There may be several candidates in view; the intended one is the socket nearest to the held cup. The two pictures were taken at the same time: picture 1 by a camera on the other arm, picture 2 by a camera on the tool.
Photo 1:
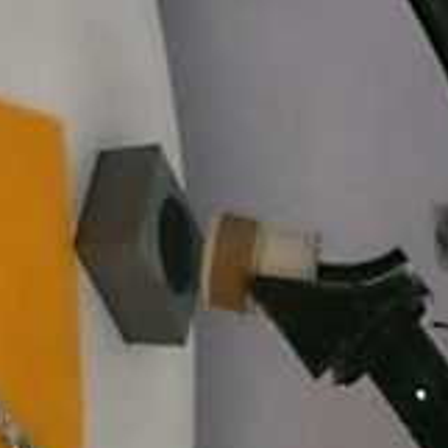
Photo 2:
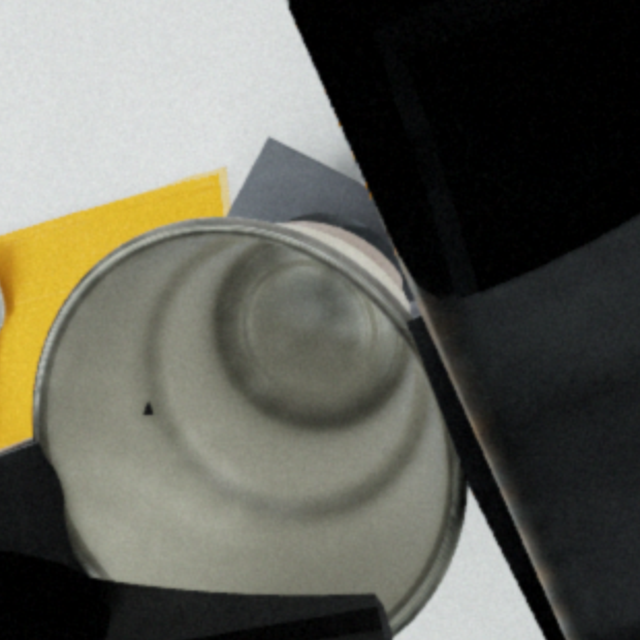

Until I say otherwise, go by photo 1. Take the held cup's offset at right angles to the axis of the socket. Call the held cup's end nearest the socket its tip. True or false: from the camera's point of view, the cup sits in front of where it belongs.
False
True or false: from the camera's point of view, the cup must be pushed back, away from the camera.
False
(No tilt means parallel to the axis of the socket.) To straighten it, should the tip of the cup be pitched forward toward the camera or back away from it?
The tip should be pitched back away from the camera.
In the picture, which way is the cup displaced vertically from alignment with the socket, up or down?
Down
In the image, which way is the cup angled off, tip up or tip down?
Tip up
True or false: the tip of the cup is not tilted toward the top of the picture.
False
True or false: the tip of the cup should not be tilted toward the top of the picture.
True
